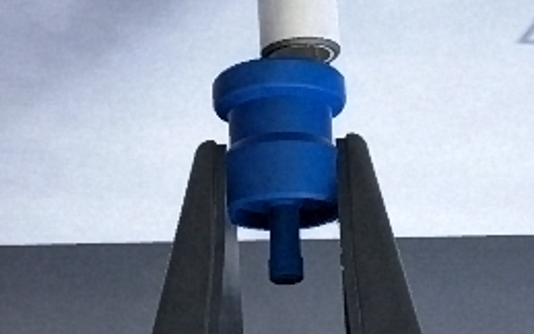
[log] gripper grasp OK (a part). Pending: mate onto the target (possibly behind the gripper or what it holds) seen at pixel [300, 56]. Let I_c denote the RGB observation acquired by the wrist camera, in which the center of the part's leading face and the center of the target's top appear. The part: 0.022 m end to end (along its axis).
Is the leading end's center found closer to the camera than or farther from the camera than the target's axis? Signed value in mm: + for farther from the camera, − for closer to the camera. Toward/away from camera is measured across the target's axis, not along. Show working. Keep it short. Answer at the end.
Leading end at (278, 80), target at (300, 56)
Gap along the axis ≈ 1.7 mm
Pushed straight on, it lands at (277, 64)
Its miss has a component of 6.1 px farther from the camera
Scale that way ≈ 3.4 px/mm
Offset = 6.1 / 3.4 = 1.8 mm
So: 1.8
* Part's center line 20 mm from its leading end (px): (286, 264)
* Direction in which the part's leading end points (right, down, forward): [-0.03, -0.95, 0.32]
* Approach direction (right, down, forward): [-0.06, -0.95, 0.30]
